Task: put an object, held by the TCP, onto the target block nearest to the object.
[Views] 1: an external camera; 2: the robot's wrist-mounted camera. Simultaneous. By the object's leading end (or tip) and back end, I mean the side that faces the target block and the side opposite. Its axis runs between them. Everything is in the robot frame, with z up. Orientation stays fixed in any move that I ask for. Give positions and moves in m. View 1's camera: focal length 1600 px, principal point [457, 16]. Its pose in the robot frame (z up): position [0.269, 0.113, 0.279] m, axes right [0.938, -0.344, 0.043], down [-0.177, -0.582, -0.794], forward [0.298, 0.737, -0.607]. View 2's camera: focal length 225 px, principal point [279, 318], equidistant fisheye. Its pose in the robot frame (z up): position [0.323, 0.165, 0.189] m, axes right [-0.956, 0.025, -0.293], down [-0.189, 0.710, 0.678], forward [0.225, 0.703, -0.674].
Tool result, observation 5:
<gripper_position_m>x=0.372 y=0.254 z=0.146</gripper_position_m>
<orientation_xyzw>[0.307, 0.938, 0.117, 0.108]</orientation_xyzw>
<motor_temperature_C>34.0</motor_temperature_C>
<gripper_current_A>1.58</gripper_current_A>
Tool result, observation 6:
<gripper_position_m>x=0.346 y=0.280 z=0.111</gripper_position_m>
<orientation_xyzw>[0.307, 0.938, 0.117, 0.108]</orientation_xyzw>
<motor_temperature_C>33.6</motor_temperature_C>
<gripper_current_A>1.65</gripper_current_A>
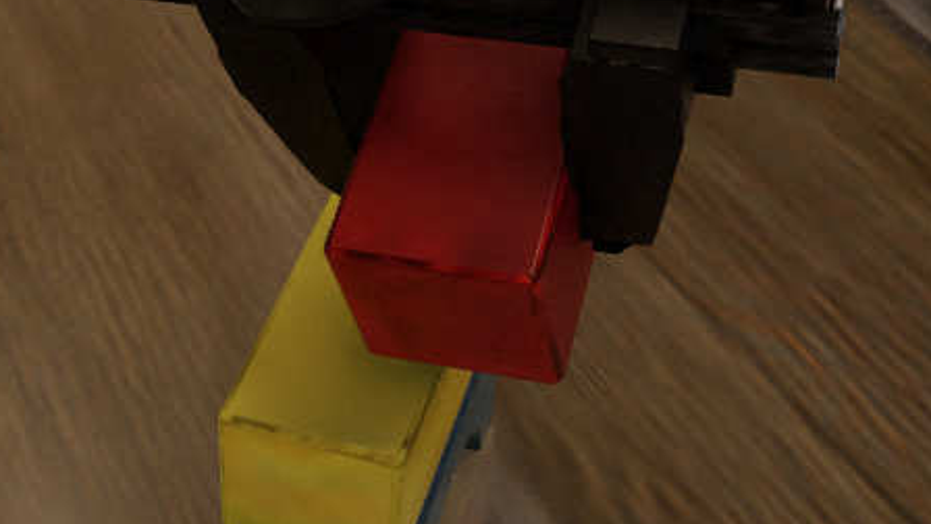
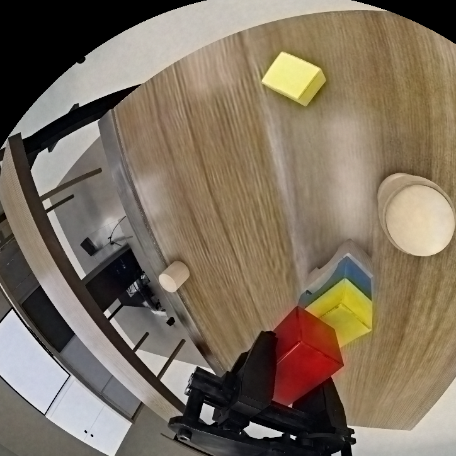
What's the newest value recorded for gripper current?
1.65 A
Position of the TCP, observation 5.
x=0.372 y=0.254 z=0.146
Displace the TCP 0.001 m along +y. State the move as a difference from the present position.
x=0.000 y=0.001 z=0.000
